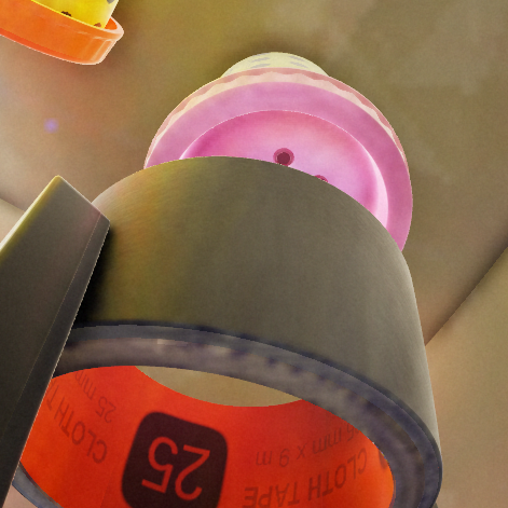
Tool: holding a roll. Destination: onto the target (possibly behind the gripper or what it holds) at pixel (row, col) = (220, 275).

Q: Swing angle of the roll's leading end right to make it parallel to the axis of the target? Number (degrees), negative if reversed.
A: -3
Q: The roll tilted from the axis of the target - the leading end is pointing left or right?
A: right
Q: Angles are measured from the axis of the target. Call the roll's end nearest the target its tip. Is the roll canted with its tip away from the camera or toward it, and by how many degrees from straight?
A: Tip toward the camera, 4°
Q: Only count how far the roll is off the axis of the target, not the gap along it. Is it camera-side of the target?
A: Yes.
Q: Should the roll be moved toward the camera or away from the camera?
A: away from the camera
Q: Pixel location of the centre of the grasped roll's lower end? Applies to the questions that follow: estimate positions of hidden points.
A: (232, 315)
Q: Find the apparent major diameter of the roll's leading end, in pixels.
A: 354 px
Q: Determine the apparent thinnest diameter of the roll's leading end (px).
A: 264 px
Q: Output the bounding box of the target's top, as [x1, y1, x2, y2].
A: [137, 85, 413, 328]
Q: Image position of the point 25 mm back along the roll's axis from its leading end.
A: (195, 484)
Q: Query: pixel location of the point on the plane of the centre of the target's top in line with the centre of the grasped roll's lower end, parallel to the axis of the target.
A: (245, 204)
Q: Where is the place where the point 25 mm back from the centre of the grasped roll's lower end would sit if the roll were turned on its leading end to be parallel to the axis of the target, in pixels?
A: (211, 477)
